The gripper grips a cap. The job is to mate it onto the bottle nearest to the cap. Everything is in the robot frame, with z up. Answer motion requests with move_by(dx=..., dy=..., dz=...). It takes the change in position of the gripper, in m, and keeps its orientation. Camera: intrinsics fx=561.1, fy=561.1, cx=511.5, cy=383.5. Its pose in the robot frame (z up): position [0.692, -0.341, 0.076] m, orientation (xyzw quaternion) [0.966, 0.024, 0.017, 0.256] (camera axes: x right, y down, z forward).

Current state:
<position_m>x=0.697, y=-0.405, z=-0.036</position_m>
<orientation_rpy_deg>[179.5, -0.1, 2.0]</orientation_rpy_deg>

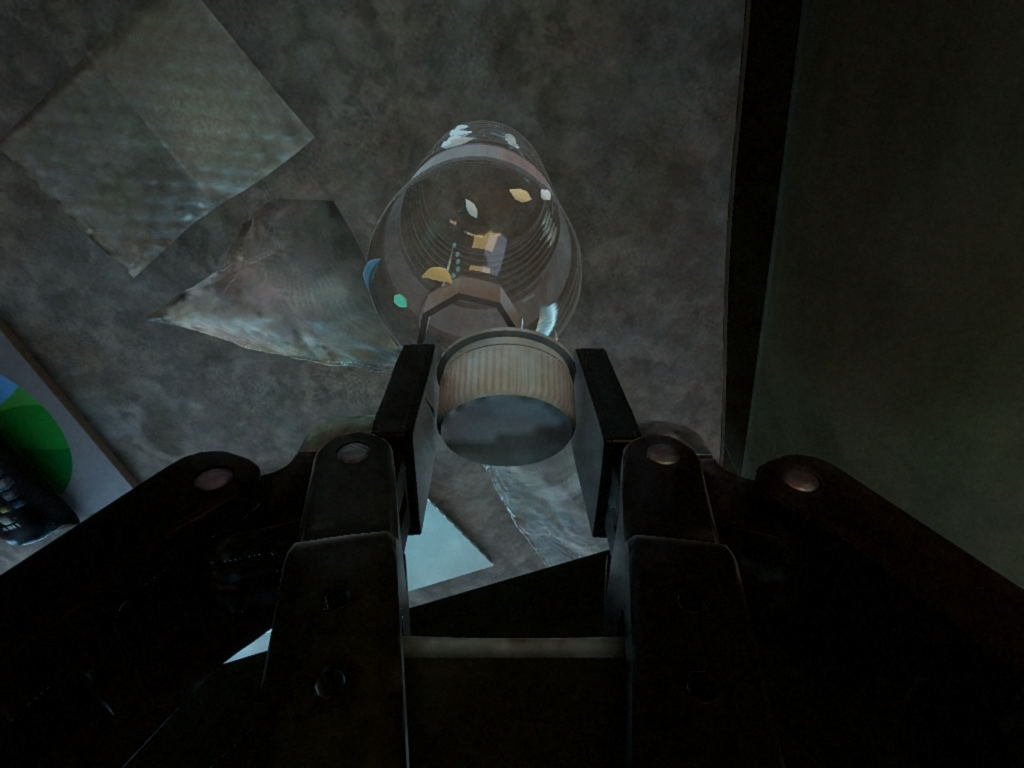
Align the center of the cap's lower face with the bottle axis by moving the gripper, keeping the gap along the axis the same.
move_by(dx=-0.009, dy=0.003, dz=0.000)

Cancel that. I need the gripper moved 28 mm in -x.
move_by(dx=-0.028, dy=0.000, dz=0.000)
